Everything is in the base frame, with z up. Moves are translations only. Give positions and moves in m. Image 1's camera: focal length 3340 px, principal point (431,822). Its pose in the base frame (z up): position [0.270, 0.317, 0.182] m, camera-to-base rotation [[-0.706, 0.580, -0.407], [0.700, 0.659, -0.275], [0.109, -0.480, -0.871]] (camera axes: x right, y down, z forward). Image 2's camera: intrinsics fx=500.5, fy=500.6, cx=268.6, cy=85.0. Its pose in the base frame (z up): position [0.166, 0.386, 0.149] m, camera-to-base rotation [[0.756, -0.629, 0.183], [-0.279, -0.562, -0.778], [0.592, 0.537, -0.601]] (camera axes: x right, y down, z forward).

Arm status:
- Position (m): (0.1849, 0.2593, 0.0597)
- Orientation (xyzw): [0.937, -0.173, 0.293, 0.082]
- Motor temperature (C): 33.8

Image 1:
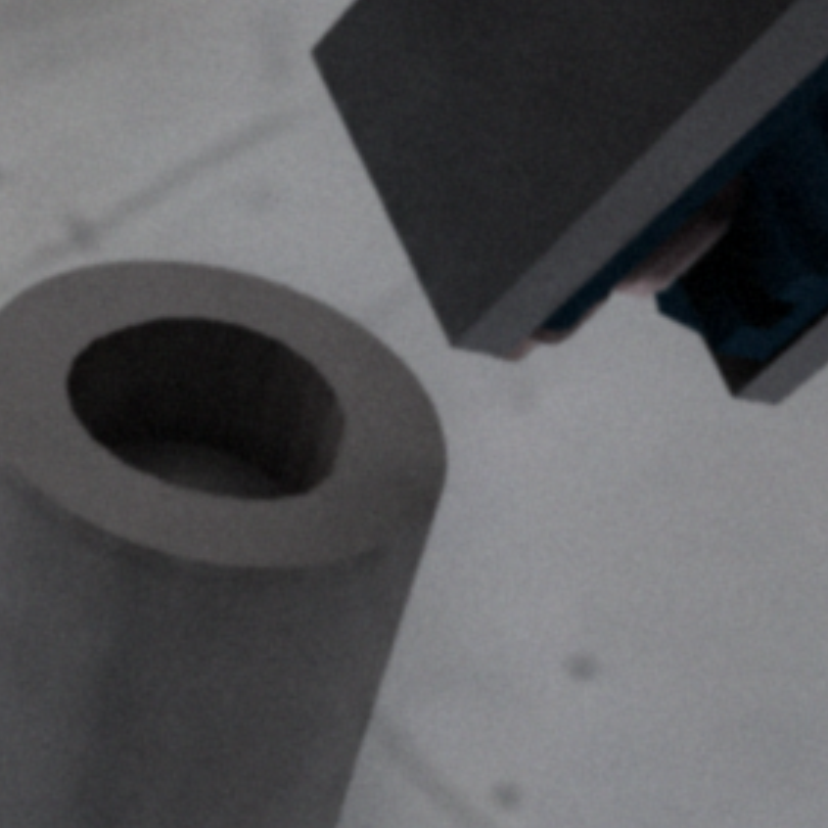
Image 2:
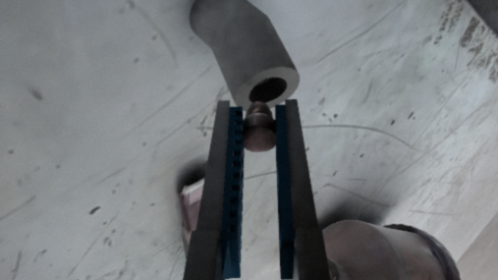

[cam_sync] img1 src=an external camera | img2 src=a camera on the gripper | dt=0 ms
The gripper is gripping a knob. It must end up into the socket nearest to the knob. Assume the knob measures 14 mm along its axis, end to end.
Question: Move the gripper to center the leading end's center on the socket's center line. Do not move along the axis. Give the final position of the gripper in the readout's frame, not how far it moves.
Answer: (0.1901, 0.2496, 0.0603)
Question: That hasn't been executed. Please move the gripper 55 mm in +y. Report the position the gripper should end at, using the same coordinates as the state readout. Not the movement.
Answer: (0.1849, 0.3143, 0.0597)
